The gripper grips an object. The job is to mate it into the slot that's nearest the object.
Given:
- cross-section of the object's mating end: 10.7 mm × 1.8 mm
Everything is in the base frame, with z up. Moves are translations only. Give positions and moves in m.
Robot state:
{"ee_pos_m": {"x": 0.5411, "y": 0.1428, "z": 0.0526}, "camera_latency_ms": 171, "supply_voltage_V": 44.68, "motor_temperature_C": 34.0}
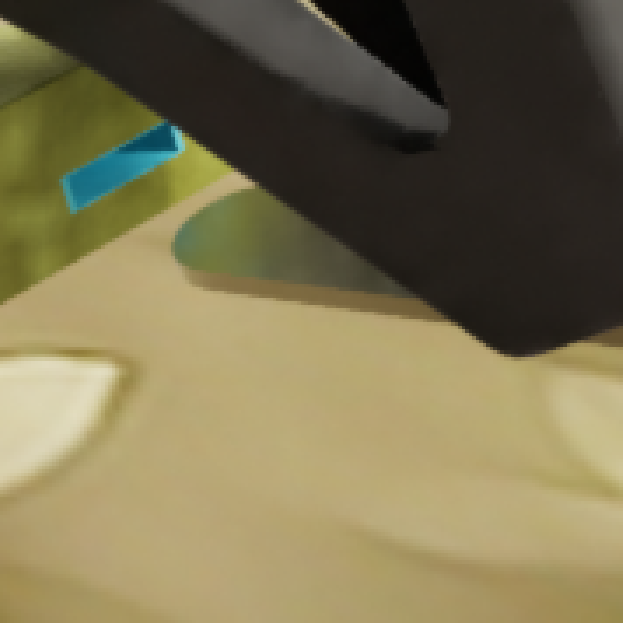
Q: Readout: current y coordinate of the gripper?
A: 0.1428 m
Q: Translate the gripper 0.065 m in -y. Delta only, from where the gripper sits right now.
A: {"x": 0.0000, "y": -0.0650, "z": 0.0000}
